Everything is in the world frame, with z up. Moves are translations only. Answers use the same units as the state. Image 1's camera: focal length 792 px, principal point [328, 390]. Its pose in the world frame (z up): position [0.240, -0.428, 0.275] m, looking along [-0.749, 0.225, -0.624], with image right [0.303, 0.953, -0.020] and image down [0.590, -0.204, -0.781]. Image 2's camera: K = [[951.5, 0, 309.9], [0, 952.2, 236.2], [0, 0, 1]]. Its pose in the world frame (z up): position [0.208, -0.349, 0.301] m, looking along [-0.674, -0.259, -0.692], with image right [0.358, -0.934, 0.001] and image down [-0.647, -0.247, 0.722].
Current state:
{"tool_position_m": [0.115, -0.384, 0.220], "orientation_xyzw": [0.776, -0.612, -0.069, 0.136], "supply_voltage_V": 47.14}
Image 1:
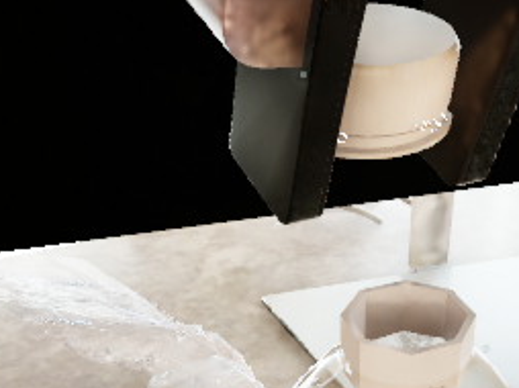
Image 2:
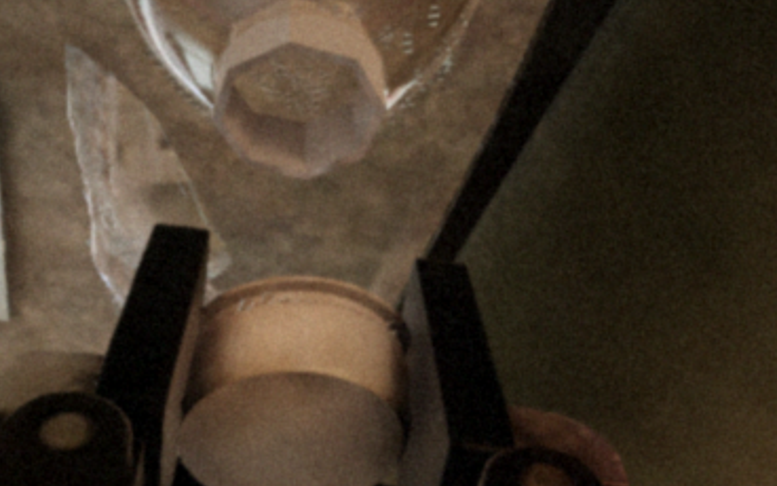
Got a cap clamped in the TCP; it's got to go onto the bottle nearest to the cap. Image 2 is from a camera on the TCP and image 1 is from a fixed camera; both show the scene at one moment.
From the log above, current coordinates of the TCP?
[0.115, -0.384, 0.220]
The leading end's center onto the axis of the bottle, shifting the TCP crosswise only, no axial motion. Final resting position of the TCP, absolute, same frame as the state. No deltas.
[0.128, -0.379, 0.220]
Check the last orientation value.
[0.776, -0.612, -0.069, 0.136]
